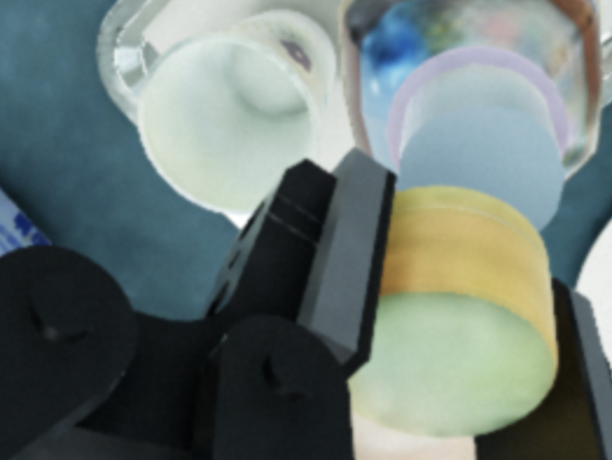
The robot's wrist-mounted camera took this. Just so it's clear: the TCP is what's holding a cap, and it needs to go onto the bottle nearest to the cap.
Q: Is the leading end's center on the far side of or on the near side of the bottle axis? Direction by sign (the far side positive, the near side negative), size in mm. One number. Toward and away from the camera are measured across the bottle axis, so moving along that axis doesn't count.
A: +9

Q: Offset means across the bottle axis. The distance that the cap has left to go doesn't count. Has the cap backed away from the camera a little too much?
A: Yes

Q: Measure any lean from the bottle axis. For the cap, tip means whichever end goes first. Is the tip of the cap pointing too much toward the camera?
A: Yes

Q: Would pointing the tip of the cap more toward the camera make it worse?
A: Yes
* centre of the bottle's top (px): (481, 183)
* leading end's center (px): (442, 270)
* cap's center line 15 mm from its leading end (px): (437, 344)
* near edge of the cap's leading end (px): (439, 184)
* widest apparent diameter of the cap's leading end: 210 px
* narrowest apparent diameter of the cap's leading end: 155 px
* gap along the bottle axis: 10 mm
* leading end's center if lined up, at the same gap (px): (483, 217)
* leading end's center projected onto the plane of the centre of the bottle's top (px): (443, 234)
